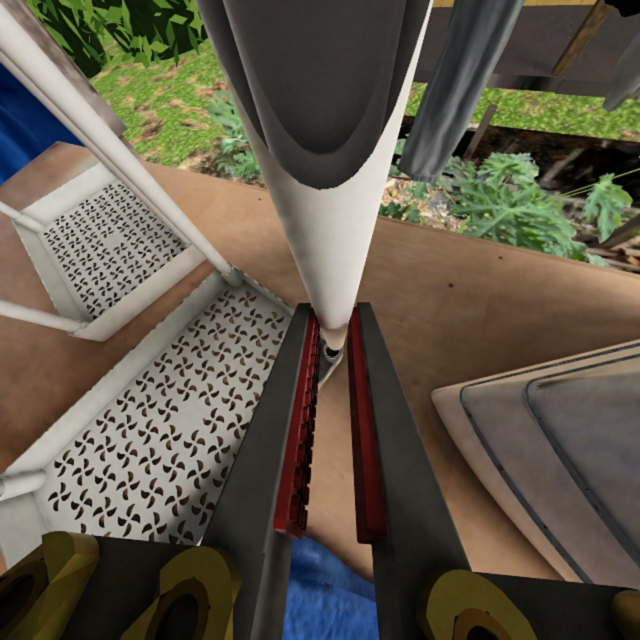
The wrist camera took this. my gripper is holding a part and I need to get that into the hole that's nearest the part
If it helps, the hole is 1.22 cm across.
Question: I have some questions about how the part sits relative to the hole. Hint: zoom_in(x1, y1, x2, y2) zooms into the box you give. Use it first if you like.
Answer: zoom_in(290, 300, 390, 400)
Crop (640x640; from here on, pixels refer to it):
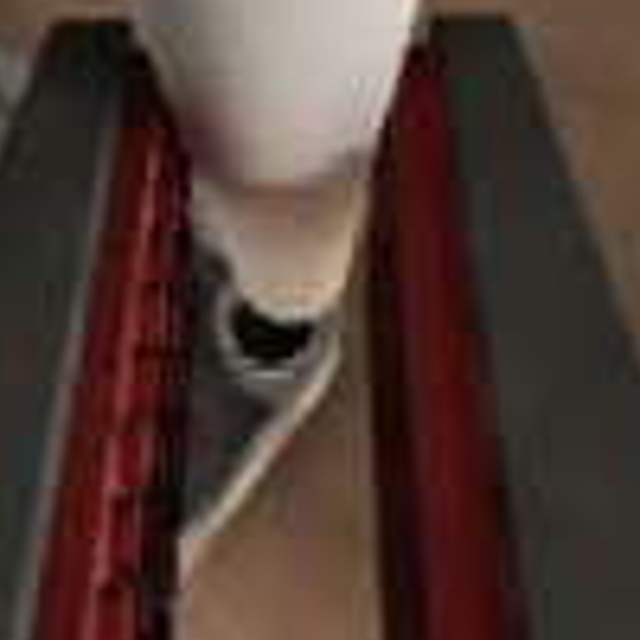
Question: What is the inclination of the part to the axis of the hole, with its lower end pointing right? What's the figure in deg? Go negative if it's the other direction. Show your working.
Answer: Lower end at (290, 268)
50 mm back along its center line: (285, 177)
If it were straight, that would be at (269, 104)
The difference has a component of 14.3 px right
At about 13.35 px/mm, that's 14.3 / 13.35 = 1.1 mm
Its tail end leans asin(1.1 / 50) = 1° that way, so its lower end points left
Final answer: -1
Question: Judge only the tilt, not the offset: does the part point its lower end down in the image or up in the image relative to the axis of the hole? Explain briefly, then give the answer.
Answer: Lower end at (290, 268)
50 mm back along its center line: (285, 177)
If it were straight, that would be at (269, 104)
The difference has a component of 72.2 px down in the image
At about 12.52 px/mm, that's 72.2 / 12.52 = 5.8 mm
Its tail end leans asin(5.8 / 50) = 7° that way, so its lower end points up in the image
Final answer: Up
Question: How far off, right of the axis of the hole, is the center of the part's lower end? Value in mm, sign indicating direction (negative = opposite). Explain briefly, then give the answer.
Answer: Lower end at (290, 268), hole at (269, 317)
Gap along the axis ≈ 34.2 mm
Pushed straight in, it lands at (298, 330)
Its miss has a component of 29.2 px right
Scale that way ≈ 7.27 px/mm
Offset = 29.2 / 7.27 = 4.0 mm
Final answer: 4.0
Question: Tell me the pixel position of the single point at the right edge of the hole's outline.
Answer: (314, 316)
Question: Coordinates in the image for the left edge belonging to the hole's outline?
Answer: (224, 318)
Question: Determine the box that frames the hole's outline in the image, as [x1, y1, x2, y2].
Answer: [224, 274, 314, 362]
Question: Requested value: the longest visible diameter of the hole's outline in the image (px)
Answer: 90 px
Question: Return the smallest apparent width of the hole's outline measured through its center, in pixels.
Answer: 87 px
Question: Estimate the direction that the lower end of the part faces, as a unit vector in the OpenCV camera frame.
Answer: [0.08, 0.24, 0.97]
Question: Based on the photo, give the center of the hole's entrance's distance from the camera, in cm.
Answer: 17.8 cm
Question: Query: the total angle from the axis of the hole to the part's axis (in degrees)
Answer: 7°
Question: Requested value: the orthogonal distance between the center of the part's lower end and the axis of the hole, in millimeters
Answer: 4.4 mm
